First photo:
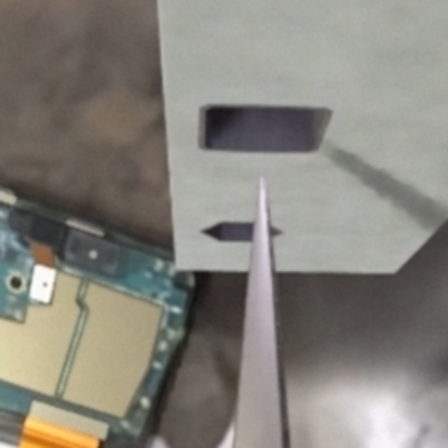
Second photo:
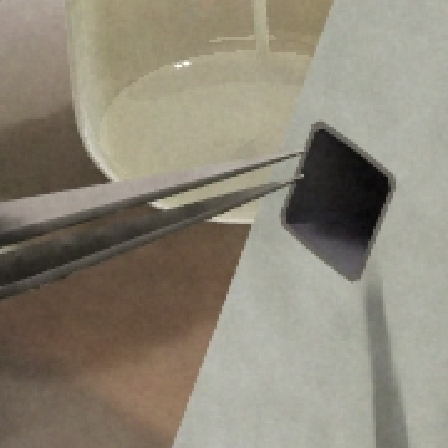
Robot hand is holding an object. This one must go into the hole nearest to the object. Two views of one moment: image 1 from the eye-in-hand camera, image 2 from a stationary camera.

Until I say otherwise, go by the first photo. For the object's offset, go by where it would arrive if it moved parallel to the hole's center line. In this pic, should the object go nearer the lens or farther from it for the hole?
Farther

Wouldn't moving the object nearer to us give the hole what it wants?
No

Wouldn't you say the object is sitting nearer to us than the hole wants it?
Yes

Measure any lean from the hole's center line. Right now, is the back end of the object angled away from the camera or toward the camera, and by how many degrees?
Away from the camera, 13.2 degrees

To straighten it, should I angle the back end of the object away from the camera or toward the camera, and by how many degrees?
Toward the camera, 13.2 degrees

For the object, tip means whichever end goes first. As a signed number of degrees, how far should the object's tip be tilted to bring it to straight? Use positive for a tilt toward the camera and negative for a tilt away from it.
-13.2°
